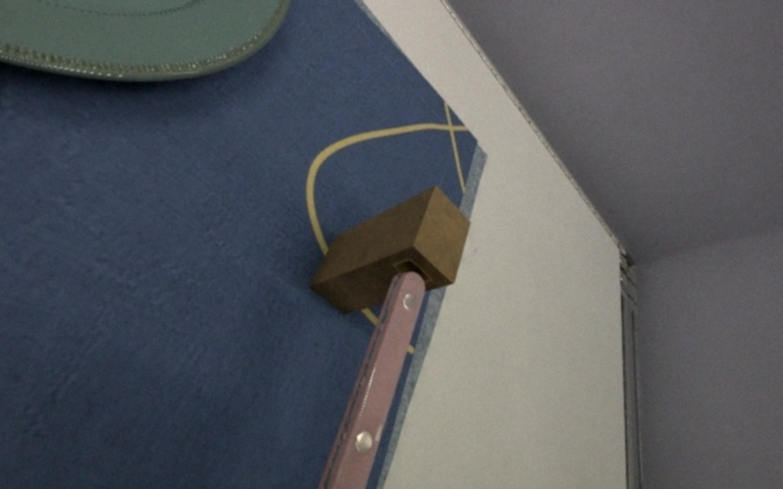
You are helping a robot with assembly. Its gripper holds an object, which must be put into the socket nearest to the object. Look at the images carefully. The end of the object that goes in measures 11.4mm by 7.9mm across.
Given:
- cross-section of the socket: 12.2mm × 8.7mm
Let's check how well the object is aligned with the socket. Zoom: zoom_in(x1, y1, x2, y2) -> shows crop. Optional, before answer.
zoom_in(360, 220, 500, 360)
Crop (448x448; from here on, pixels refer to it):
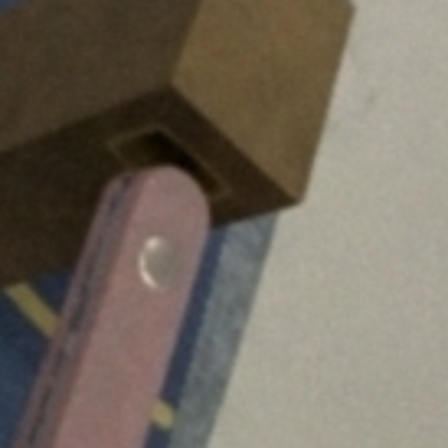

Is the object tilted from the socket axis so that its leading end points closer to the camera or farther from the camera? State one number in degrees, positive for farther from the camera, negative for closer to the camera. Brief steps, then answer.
Leading end at [167, 177]
20 mm back along its center line: [115, 335]
If it were straight, that would be at [116, 323]
The difference has a component of 13.2 px farther from the camera
At about 4.33 px/mm, that's 13.2 / 4.33 = 3.0 mm
Its rear end leans asin(3.0 / 20) = 9° that way, so its leading end points closer to the camera
So: -9

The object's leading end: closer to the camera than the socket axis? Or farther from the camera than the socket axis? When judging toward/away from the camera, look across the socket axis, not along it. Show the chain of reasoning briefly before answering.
Leading end at [167, 177], socket at [168, 167]
Gap along the axis ≈ 4.6 mm
Pushed straight in, it lands at [178, 146]
Its miss has a component of 22.9 px closer to the camera
Scale that way ≈ 4.82 px/mm
Offset = 22.9 / 4.82 = 4.8 mm
So: Closer

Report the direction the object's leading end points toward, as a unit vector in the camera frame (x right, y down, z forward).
[0.31, -0.82, 0.48]

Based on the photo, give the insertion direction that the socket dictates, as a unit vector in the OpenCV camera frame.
[0.30, -0.74, 0.60]

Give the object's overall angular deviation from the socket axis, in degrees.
9 degrees
